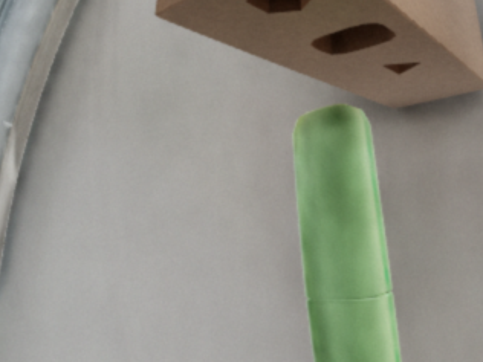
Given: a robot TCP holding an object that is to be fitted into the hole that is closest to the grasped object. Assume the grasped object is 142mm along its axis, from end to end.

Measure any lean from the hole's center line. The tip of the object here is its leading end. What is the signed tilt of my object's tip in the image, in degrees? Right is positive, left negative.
-2°

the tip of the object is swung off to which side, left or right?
left

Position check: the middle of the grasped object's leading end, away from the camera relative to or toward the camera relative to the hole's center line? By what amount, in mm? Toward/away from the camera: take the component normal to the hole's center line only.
toward, 0.2 mm

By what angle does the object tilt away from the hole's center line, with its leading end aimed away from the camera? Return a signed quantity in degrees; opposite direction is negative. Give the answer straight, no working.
3

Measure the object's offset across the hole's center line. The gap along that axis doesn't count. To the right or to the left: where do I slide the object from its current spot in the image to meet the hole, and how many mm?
To the right, 6.1 mm

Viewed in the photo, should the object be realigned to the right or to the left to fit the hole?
Right

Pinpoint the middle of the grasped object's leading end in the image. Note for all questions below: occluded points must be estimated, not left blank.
(329, 111)

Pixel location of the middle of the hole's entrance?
(352, 40)

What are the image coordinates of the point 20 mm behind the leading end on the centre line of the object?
(338, 207)

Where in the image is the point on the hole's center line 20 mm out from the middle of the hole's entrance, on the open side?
(360, 130)

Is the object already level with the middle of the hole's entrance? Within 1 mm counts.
no

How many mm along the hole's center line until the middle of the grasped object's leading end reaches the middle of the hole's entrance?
15.5 mm

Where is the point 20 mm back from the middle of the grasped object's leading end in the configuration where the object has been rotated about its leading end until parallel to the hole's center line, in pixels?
(336, 208)

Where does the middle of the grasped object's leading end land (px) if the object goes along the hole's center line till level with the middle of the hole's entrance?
(325, 41)
